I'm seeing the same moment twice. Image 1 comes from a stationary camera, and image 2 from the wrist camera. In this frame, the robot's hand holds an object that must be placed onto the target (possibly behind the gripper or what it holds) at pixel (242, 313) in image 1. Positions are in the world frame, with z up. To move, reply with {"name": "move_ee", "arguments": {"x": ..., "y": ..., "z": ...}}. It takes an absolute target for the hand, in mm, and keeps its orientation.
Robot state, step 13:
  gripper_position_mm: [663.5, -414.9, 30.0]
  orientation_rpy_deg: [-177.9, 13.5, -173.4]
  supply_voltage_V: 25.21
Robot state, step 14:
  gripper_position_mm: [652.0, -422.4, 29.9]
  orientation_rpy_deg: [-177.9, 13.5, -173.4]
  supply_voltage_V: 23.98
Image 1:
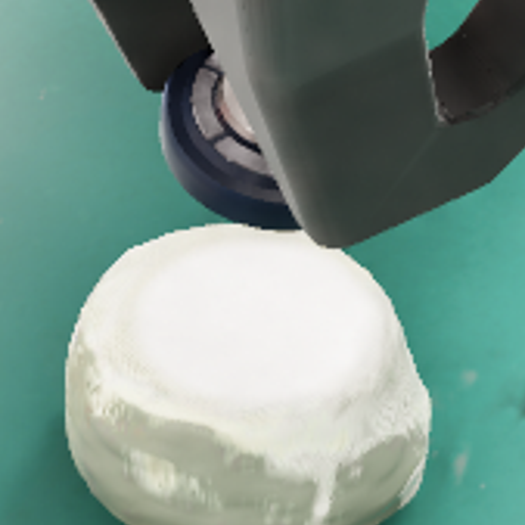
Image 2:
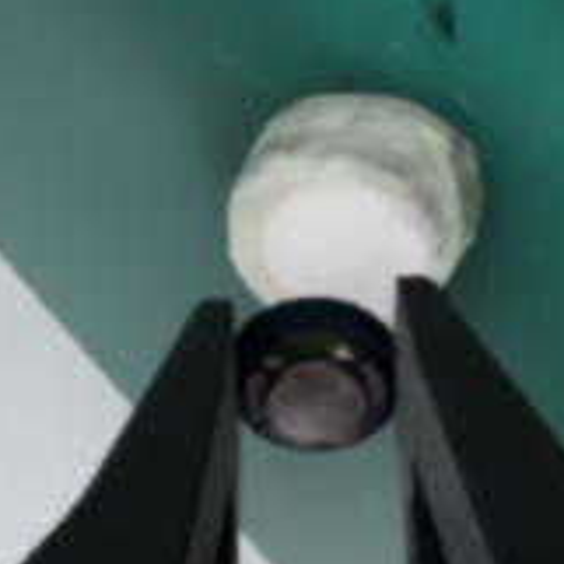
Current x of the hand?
652.0
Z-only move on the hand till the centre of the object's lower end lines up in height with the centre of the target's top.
{"name": "move_ee", "arguments": {"x": 652.0, "y": -422.4, "z": 13.2}}
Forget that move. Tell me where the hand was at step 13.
[663.5, -414.9, 30.0]
